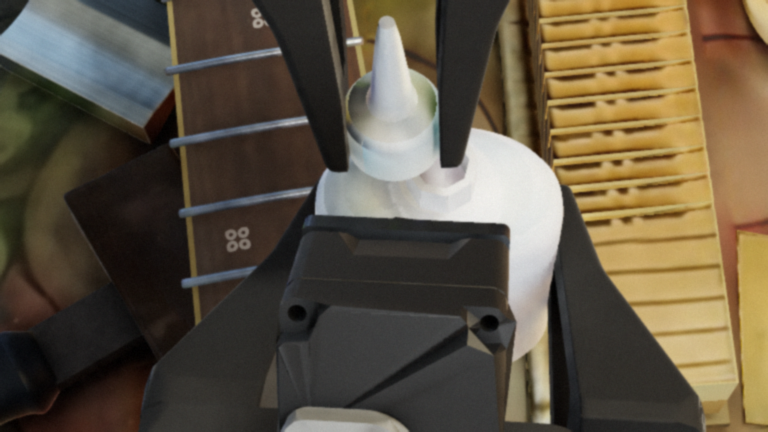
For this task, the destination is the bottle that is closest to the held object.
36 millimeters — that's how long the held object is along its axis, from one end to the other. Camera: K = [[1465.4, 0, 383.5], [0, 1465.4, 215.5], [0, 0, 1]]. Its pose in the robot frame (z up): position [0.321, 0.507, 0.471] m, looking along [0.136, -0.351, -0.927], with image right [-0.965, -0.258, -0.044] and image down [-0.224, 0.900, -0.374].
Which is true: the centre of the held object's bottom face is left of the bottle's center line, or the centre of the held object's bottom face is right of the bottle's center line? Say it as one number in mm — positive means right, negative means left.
-7.7

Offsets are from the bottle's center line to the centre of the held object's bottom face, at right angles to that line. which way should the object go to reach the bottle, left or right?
right

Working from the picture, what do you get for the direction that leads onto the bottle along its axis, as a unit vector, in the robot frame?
[0.00, 0.00, -1.00]

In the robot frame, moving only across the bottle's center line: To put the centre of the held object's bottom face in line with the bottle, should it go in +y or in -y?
+y

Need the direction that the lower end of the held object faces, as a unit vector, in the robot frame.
[-0.01, 0.07, -1.00]

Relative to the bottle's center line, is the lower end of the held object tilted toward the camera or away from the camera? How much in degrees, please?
Toward, 4 deg

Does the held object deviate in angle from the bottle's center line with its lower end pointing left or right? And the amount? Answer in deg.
0 deg

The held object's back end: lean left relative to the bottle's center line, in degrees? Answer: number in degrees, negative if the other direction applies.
0

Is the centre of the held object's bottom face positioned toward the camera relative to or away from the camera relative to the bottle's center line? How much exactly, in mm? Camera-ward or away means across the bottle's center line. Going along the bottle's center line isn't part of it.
Away, 3.3 mm

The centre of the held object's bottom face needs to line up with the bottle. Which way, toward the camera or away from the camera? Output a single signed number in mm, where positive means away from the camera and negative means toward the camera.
-3.3
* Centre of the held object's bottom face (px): (394, 138)
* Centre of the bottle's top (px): (441, 163)
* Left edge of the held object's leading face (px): (346, 140)
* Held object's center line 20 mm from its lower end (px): (390, 76)
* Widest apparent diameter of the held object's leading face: 97 px
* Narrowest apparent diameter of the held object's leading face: 84 px
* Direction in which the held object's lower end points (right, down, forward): [0.04, 0.43, 0.90]
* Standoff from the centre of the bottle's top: 4.0 mm
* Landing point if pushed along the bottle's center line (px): (395, 148)
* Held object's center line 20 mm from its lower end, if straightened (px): (389, 84)
